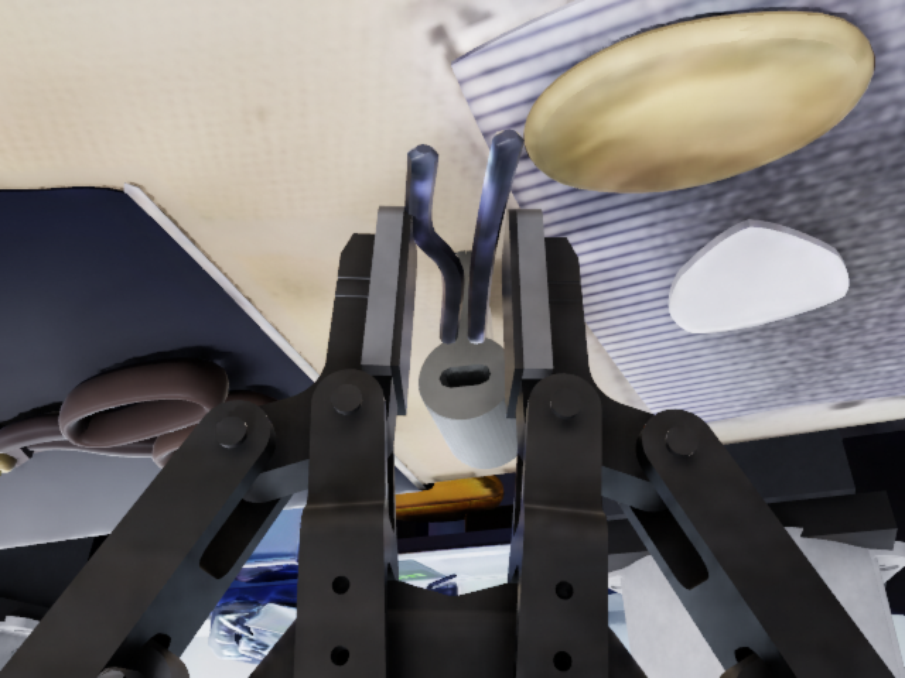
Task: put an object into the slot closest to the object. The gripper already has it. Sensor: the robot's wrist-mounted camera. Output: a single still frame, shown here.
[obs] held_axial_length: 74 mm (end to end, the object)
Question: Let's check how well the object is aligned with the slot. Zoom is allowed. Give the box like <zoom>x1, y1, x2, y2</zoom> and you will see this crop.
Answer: <zoom>360, 250, 550, 440</zoom>
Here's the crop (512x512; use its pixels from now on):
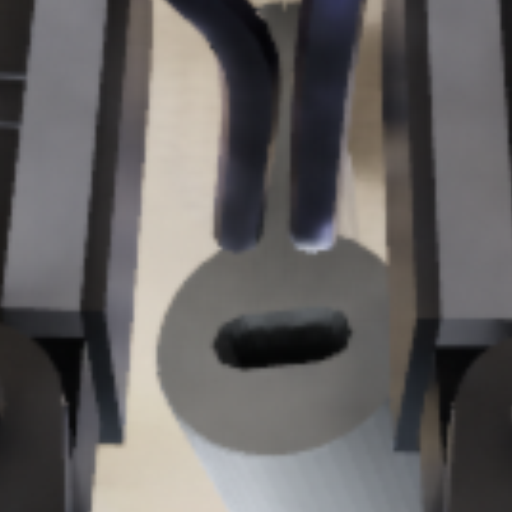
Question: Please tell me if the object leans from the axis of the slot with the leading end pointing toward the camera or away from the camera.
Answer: Away
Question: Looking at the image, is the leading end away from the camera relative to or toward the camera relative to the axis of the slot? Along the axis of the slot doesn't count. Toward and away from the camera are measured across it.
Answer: Away
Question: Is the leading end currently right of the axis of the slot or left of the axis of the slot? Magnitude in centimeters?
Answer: Right, 0.29 cm
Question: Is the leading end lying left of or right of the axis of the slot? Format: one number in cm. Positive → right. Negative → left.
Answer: +0.29
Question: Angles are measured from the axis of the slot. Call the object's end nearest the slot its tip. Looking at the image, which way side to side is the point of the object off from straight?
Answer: Left
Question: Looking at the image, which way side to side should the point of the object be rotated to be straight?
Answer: Right
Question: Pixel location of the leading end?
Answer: (274, 241)
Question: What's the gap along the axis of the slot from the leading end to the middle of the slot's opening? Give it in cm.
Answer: 1.34 cm
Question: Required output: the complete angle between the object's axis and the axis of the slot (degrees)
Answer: 15.4 degrees
